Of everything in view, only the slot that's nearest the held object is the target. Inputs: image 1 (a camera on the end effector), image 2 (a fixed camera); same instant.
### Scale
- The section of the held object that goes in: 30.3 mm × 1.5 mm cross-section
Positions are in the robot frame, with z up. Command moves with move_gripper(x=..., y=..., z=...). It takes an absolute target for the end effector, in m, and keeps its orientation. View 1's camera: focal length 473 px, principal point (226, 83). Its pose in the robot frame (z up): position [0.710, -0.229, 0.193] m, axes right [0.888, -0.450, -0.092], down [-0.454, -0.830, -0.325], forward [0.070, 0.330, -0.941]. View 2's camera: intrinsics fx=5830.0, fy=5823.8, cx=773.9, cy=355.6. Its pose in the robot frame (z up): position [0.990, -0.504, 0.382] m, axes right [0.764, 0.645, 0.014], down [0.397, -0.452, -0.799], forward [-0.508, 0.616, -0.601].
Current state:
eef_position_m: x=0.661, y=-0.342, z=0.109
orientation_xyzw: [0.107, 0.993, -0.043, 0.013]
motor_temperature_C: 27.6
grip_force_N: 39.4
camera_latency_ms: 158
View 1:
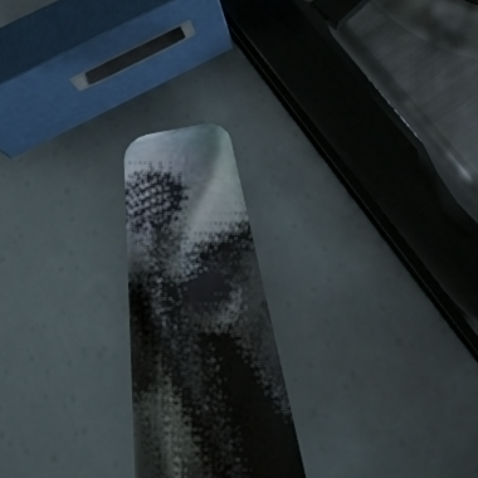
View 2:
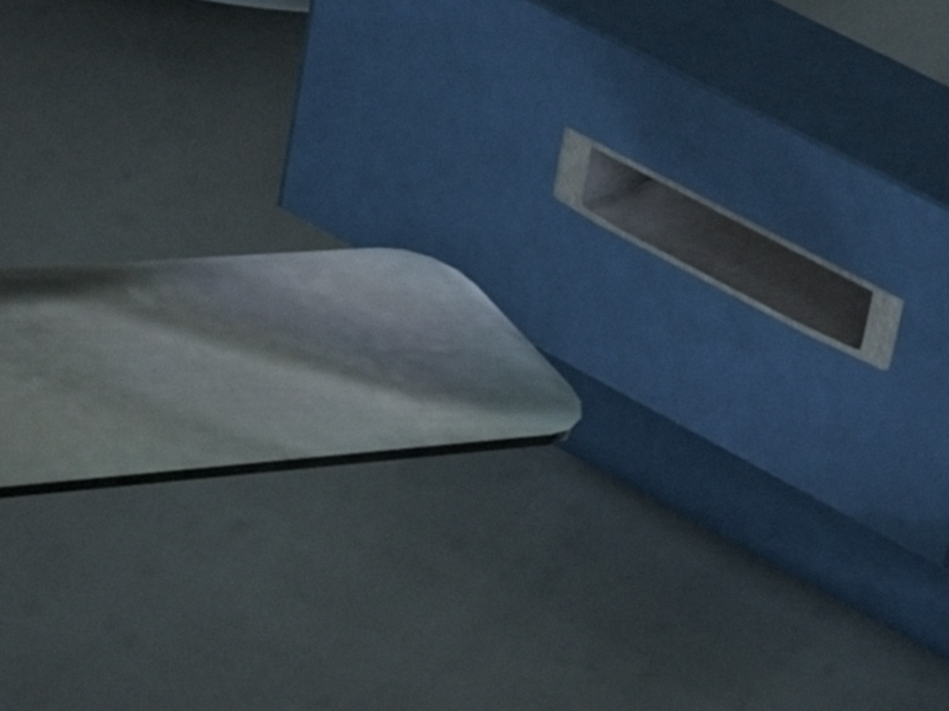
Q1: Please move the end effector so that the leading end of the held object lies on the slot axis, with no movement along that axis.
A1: move_gripper(x=0.659, y=-0.342, z=0.109)
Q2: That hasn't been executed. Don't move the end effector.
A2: move_gripper(x=0.661, y=-0.342, z=0.109)
